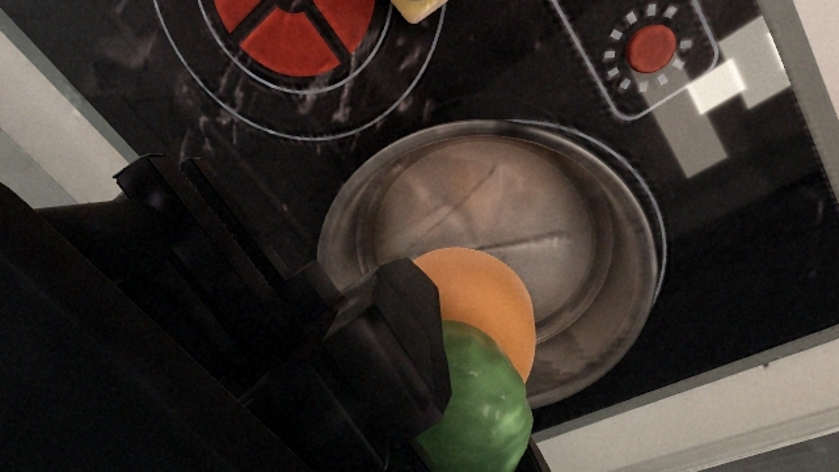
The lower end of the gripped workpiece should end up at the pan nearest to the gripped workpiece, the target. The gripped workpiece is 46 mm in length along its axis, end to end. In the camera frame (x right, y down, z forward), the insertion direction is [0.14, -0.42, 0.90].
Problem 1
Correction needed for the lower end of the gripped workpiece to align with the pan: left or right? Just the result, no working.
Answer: Right

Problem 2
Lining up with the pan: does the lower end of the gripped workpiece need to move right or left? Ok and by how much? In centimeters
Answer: 0.50 cm right

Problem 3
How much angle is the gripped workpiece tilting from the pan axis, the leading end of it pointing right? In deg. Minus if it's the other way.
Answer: 3

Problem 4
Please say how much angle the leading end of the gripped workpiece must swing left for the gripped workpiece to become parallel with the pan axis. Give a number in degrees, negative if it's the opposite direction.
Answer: 3

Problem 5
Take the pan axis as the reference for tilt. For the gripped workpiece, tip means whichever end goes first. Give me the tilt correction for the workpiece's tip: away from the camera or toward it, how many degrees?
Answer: Toward the camera, 7°

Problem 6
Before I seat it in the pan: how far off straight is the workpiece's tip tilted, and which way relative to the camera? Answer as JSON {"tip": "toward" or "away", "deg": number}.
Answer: {"tip": "away", "deg": 7}
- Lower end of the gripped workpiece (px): (459, 313)
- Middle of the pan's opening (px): (478, 291)
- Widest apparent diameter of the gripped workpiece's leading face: 142 px
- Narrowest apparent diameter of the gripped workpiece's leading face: 126 px
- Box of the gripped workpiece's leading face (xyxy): [392, 246, 532, 374]
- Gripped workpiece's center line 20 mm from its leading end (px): (449, 356)
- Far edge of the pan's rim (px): (470, 405)
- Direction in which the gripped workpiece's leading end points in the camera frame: [0.20, -0.29, 0.94]
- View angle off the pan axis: 32°
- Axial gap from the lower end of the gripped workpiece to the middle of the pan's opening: 1.21 cm
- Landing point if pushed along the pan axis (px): (461, 289)
